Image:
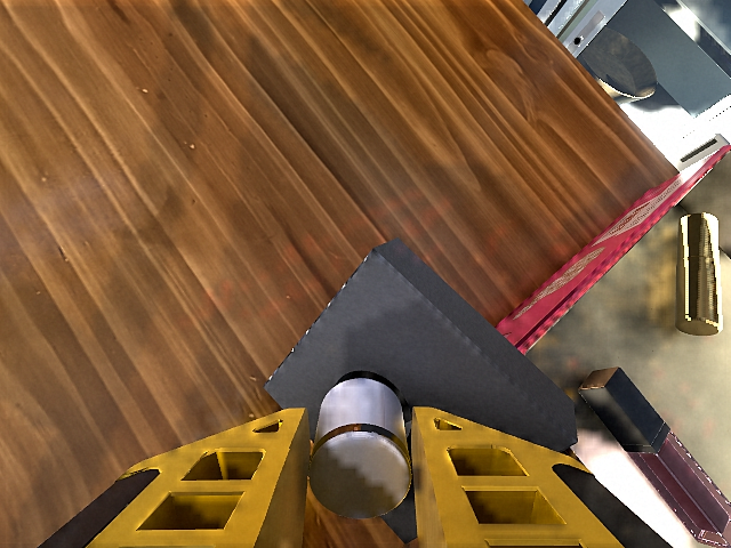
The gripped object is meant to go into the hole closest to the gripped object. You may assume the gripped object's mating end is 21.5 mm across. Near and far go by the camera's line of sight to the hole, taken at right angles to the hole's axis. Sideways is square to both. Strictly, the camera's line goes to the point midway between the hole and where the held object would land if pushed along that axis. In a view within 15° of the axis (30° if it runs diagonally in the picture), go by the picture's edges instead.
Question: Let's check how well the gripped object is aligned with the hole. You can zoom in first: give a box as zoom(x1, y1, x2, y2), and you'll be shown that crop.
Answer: zoom(210, 288, 470, 548)
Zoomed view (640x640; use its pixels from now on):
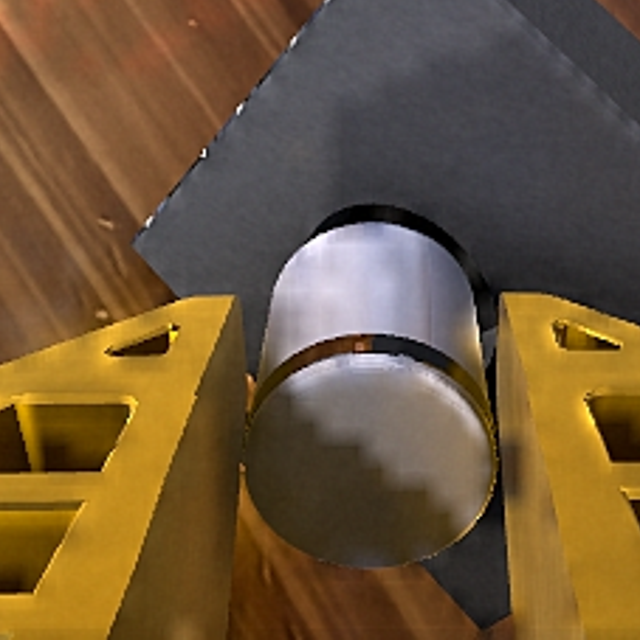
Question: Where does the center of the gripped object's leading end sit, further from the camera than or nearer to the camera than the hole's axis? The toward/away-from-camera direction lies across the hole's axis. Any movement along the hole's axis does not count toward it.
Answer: nearer
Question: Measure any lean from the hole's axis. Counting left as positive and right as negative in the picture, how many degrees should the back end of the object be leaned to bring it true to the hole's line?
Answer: 22°
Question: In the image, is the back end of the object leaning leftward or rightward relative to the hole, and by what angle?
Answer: Rightward, 22°
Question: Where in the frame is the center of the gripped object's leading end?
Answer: (372, 308)
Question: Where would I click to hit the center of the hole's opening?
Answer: (394, 302)
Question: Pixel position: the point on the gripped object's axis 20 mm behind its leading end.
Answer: (369, 453)
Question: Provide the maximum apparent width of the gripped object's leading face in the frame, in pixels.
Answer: 201 px
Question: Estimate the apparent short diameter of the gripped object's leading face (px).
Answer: 171 px
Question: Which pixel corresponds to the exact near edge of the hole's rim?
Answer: (448, 233)
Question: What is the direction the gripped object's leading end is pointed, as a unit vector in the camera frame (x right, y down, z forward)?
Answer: [0.00, -0.28, 0.96]
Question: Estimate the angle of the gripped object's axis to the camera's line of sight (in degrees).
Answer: 36°
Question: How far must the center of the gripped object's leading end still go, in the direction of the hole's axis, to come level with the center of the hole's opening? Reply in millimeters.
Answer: 10 mm
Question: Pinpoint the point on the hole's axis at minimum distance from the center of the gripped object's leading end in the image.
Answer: (358, 350)
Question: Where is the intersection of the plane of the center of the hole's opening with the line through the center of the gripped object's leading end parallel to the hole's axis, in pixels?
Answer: (408, 262)
